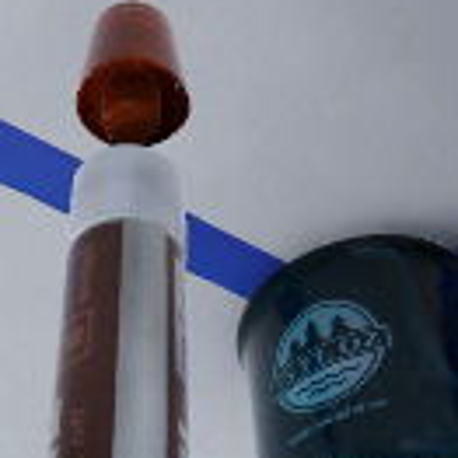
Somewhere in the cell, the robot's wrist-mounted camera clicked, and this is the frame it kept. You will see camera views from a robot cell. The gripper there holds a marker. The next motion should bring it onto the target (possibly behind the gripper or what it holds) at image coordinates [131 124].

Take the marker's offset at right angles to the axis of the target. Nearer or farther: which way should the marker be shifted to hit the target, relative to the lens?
Nearer
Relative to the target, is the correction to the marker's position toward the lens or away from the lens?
Toward the lens
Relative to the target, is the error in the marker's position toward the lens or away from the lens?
Away from the lens
